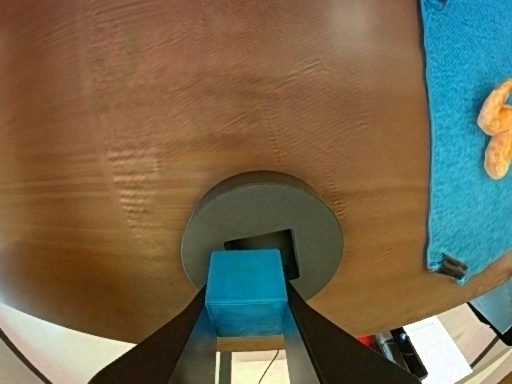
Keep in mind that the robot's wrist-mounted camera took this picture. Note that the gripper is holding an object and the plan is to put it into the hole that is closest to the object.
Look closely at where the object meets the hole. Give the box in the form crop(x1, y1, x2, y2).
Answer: crop(150, 140, 370, 360)
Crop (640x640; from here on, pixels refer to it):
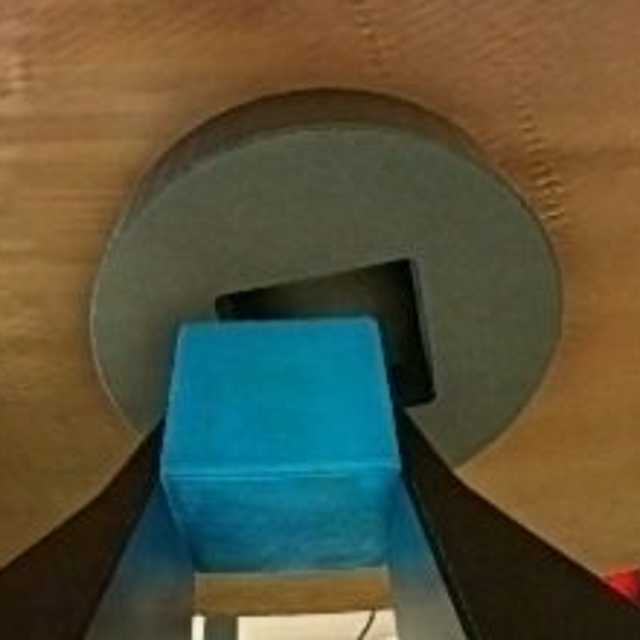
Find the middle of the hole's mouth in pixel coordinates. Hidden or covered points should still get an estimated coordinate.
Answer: (331, 354)
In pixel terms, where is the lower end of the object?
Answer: (282, 380)
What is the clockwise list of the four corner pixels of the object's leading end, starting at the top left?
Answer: (179, 318), (377, 311), (370, 429), (201, 435)
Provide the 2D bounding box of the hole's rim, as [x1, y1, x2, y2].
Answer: [210, 255, 437, 435]
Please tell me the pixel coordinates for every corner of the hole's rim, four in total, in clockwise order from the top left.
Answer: (210, 297), (416, 255), (437, 401), (258, 435)
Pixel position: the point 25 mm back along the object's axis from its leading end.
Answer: (284, 508)
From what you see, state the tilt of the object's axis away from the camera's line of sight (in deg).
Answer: 47 degrees
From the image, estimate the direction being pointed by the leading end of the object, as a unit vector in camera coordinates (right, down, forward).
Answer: [-0.04, -0.48, 0.88]
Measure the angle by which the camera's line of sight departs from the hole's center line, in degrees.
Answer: 38 degrees
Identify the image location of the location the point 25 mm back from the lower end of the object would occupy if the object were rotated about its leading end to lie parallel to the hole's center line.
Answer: (285, 496)
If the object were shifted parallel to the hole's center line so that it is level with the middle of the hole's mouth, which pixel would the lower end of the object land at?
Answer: (281, 347)
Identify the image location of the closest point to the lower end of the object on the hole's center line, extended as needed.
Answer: (335, 387)
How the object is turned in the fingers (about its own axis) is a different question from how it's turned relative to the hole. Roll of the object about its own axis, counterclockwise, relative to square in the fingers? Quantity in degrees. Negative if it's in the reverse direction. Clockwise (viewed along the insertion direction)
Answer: -1
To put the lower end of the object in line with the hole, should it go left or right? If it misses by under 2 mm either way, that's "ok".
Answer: Right
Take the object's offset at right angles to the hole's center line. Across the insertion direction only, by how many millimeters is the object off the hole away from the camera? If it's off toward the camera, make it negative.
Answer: -2.5 mm
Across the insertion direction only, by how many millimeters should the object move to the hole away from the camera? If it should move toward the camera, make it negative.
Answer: +2.5 mm
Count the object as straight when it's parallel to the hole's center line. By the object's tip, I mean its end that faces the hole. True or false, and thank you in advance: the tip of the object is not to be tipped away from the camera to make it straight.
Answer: False
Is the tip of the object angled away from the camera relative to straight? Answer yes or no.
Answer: no
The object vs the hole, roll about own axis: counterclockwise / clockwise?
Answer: Clockwise
